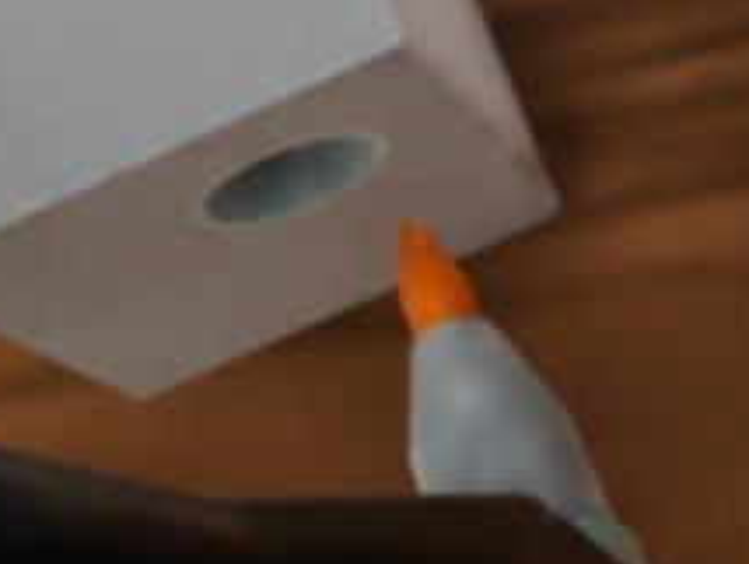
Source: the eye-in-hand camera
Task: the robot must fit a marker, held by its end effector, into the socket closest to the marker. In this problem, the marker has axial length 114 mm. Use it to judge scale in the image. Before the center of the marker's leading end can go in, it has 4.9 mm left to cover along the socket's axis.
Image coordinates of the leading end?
[407, 219]
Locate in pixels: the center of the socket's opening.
[290, 180]
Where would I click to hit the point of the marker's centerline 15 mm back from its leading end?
[481, 420]
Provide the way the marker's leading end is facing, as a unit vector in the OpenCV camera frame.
[-0.30, -0.72, 0.62]
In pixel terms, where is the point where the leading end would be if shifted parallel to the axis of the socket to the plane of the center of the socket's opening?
[380, 150]
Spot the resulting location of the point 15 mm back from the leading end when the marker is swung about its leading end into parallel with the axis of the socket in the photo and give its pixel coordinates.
[492, 438]
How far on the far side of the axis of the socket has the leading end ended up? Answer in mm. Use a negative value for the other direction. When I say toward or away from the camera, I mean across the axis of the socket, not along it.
0.8
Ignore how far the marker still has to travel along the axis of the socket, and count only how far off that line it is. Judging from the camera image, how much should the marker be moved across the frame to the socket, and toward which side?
6.1 mm toward the left
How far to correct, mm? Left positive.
6.1 mm
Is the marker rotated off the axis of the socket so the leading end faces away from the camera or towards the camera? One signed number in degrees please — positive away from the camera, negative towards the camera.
14
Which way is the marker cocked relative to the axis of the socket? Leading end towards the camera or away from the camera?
Away
